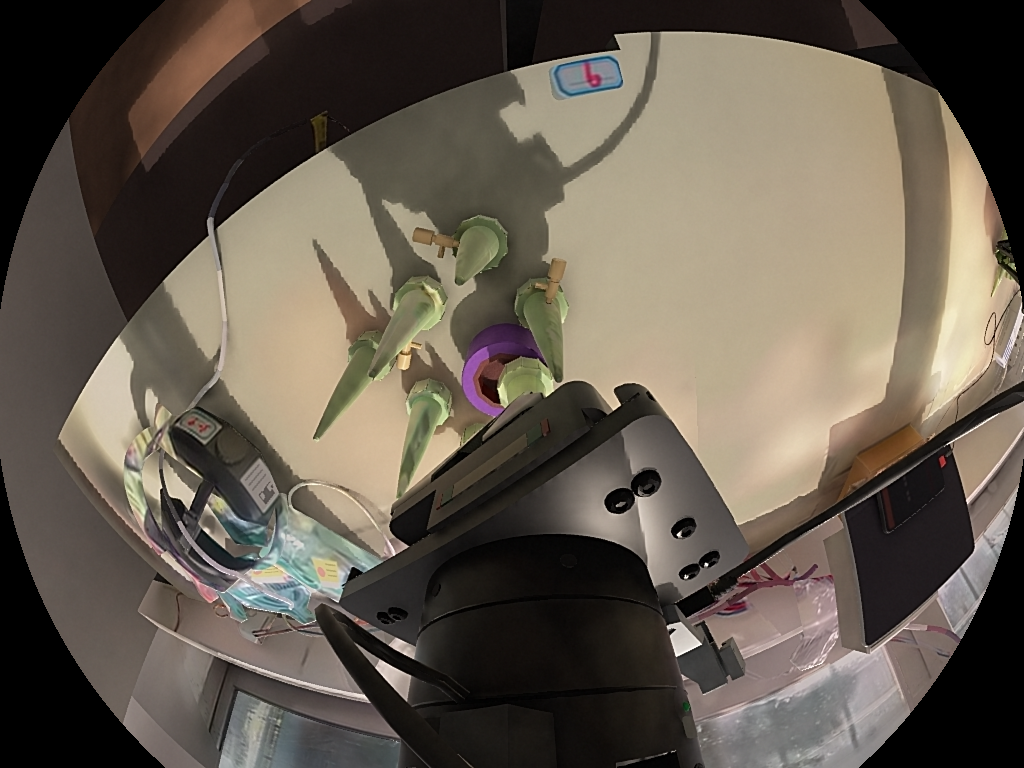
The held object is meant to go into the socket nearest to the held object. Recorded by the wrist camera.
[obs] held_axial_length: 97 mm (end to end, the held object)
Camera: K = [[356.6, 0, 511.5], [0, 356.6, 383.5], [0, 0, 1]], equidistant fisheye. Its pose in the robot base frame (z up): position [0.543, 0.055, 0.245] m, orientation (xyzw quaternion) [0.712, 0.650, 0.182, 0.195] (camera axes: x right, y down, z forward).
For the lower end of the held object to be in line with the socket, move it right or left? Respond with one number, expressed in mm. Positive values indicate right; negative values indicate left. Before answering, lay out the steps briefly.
Leading end at [525, 381], socket at [505, 382]
Gap along the axis ≈ 4.6 mm
Pushed straight in, it lands at [525, 378]
Its miss has a component of 19.5 px right
Scale that way ≈ 1.67 px/mm
Offset = 19.5 / 1.67 = 11.7 mm
So: -11.7
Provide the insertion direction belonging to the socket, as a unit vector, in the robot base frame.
[0.00, 0.00, -1.00]
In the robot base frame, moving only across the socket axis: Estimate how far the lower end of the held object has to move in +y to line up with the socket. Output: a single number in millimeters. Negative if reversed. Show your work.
Move right ≈ -11.7 mm, along [0.06, 1.00, 0.00]
Move away from the camera ≈ 2.7 mm, along [1.00, -0.06, 0.00]
y: -11.7 × 1.0 + 2.7 × -0.06 = -11.9 mm
So: -11.9
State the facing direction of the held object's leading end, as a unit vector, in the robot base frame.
[0.13, 0.00, -0.99]
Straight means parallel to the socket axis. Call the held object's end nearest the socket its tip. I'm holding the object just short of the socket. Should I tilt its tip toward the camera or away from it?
Toward the camera.
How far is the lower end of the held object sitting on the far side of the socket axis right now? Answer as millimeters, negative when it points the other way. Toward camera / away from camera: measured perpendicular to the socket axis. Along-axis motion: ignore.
-2.7
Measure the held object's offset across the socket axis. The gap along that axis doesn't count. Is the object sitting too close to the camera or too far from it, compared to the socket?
Too close
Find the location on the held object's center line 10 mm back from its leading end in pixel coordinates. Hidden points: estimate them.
[525, 388]
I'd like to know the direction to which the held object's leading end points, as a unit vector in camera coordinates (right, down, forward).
[0.01, -0.39, 0.92]
